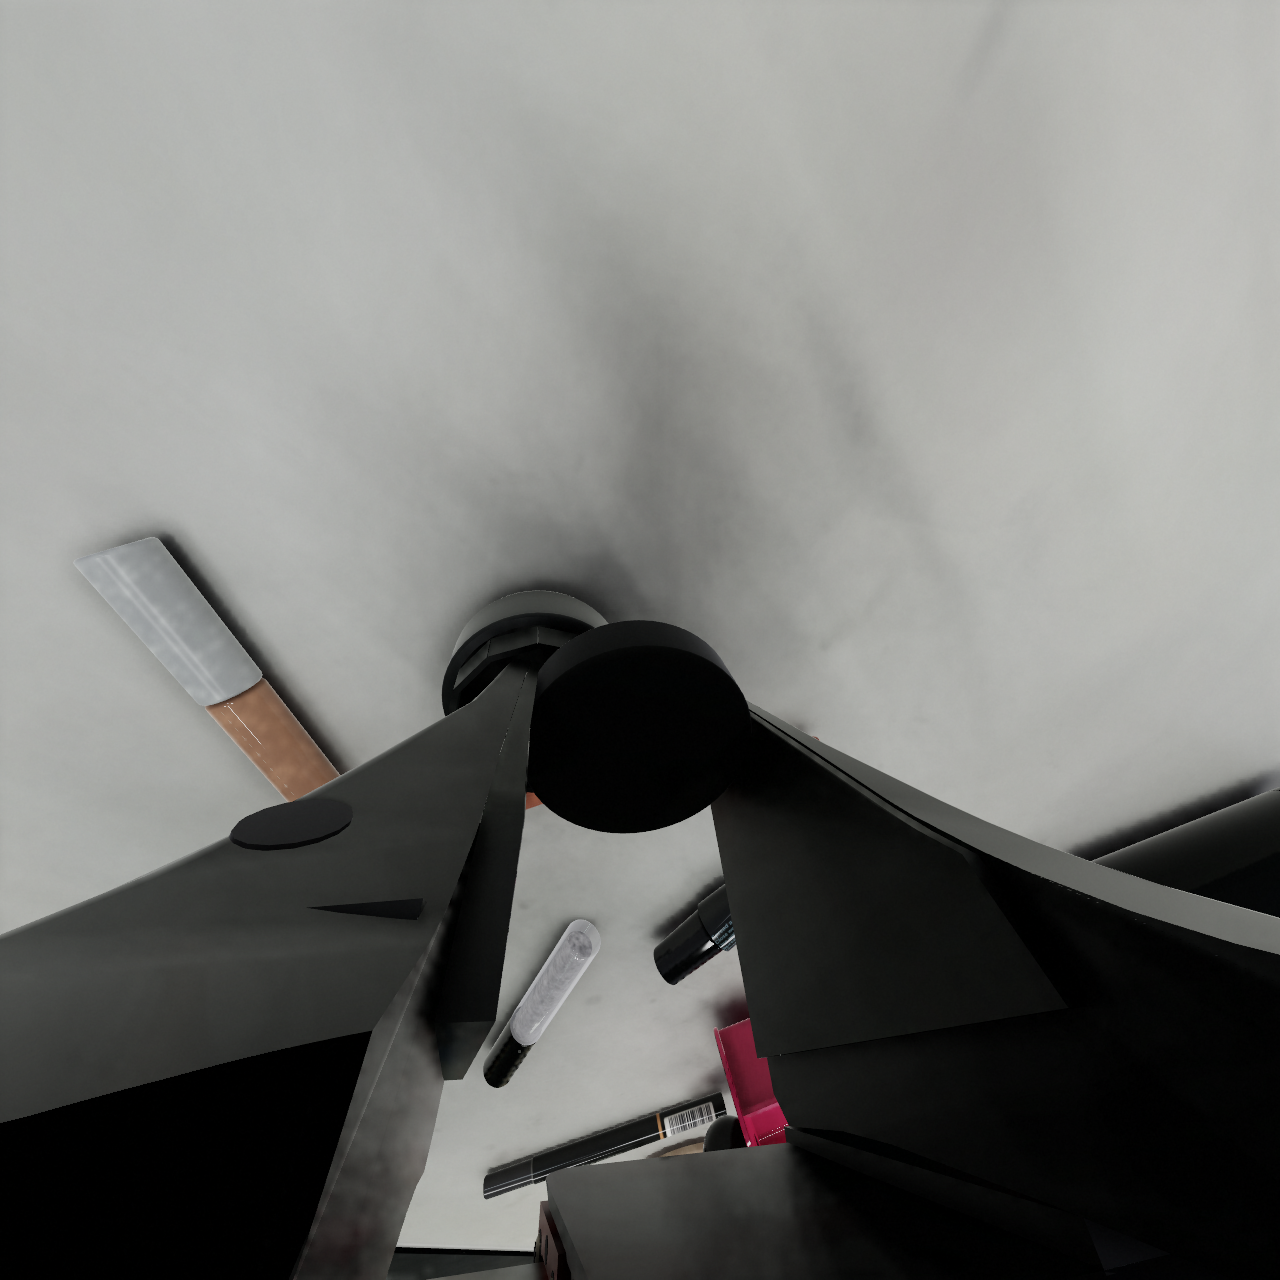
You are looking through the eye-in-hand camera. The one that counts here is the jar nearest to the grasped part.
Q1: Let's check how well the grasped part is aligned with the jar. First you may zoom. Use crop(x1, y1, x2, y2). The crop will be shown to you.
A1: crop(290, 380, 900, 990)
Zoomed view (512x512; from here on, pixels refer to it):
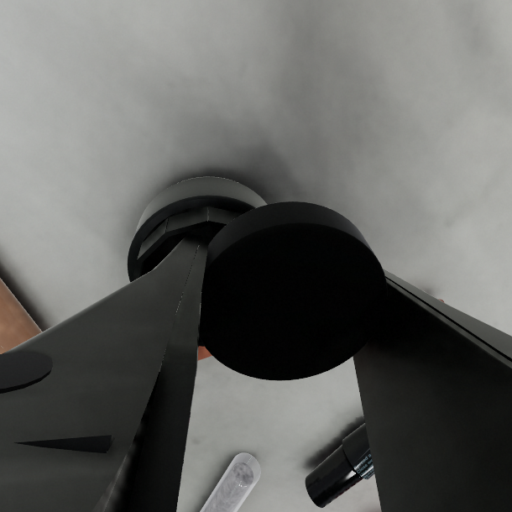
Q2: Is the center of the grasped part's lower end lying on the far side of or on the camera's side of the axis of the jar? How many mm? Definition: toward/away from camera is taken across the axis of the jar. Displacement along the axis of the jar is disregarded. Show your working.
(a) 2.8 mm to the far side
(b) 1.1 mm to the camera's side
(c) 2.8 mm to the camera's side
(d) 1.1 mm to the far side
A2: Leading end at (287, 280), jar at (210, 289)
Gap along the axis ≈ 4.3 mm
Pushed straight on, it lands at (284, 272)
Its miss has a component of 3.3 px towards the camera
Scale that way ≈ 2.99 px/mm
Offset = 3.3 / 2.99 = 1.1 mm
Answer: b
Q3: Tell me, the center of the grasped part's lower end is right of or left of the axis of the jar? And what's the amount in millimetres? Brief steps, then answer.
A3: Leading end at (287, 280), jar at (210, 289)
Gap along the axis ≈ 4.3 mm
Pushed straight on, it lands at (284, 272)
Its miss has a component of 75.3 px right
Scale that way ≈ 3.63 px/mm
Offset = 75.3 / 3.63 = 20.7 mm
Answer: Right, 20.7 mm
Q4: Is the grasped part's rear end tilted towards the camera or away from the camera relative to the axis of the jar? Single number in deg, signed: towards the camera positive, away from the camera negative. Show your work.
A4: Leading end at (287, 280)
10 mm back along its center line: (292, 304)
If it were straight, that would be at (294, 303)
The difference has a component of 0.4 px away from the camera
At about 3.21 px/mm, that's 0.4 / 3.21 = 0.1 mm
Its rear end leans asin(0.1 / 10) = 1° that way, so its leading end points towards the camera
Answer: -1
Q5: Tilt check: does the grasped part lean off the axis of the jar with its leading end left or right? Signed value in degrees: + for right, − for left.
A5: 4
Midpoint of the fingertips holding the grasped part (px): (289, 245)
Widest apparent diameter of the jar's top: 153 px
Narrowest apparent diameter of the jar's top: 123 px
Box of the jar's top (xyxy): [131, 222, 283, 346]
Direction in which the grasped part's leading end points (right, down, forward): [-0.14, -0.44, 0.89]
